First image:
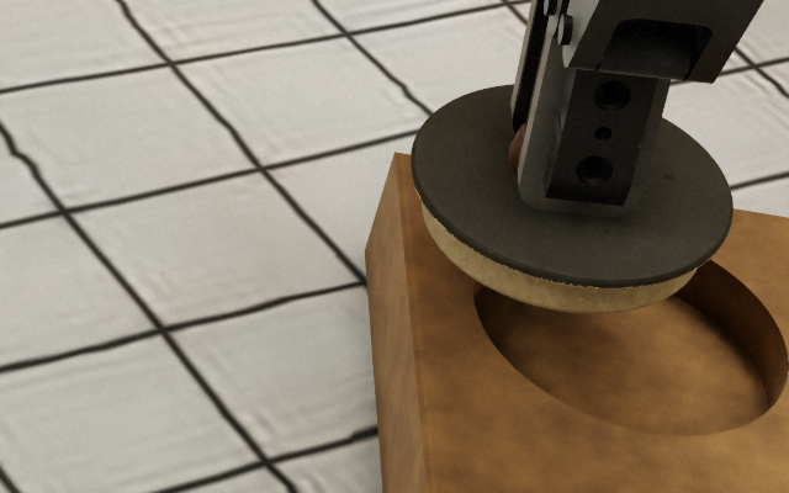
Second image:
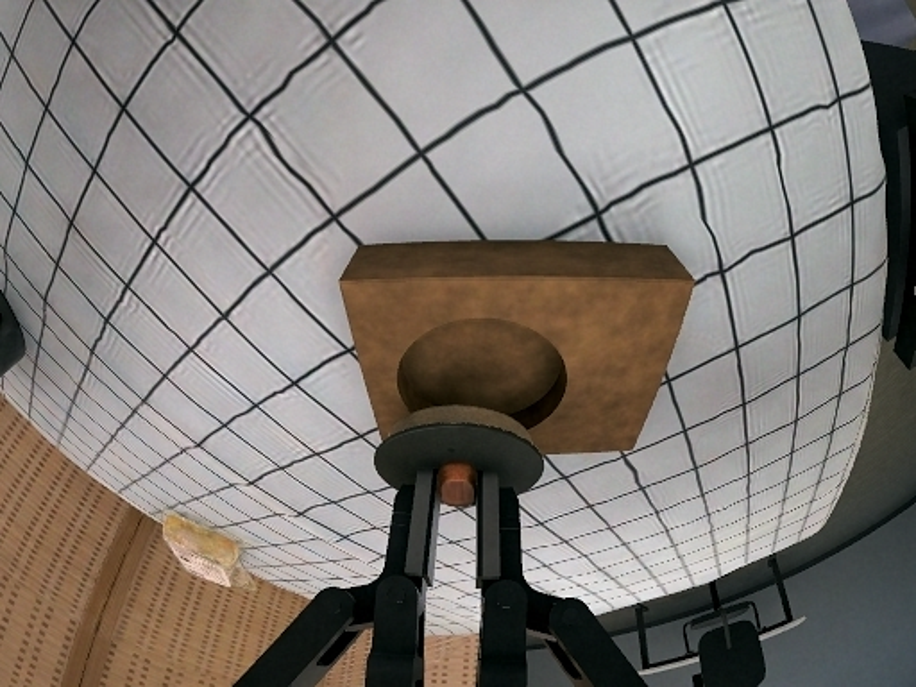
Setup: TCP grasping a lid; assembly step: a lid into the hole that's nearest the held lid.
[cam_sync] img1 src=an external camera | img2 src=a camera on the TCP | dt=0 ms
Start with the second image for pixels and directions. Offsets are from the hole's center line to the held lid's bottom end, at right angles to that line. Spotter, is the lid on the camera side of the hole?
No
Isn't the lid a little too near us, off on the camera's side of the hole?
No
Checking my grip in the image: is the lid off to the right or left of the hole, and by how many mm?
Left, 7 mm
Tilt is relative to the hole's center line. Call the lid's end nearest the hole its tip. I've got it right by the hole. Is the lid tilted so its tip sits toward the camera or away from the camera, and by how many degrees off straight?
Tip toward the camera, 5°
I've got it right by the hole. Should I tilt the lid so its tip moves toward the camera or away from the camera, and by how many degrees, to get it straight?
Tip away from the camera, 5°
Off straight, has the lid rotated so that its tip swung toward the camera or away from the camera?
Toward the camera
